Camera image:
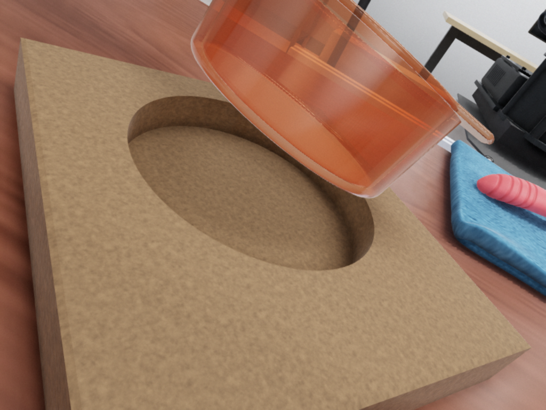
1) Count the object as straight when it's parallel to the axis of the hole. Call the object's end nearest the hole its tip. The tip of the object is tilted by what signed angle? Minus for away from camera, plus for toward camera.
+11°
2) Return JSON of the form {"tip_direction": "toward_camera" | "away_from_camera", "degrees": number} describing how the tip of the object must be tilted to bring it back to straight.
{"tip_direction": "away_from_camera", "degrees": 11}
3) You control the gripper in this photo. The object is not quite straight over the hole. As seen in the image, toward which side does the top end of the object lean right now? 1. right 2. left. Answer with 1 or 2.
1
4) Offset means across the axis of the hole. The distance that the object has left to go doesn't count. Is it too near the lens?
No
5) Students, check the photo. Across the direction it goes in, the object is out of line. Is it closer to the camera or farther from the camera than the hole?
Farther
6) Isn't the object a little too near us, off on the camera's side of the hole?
No
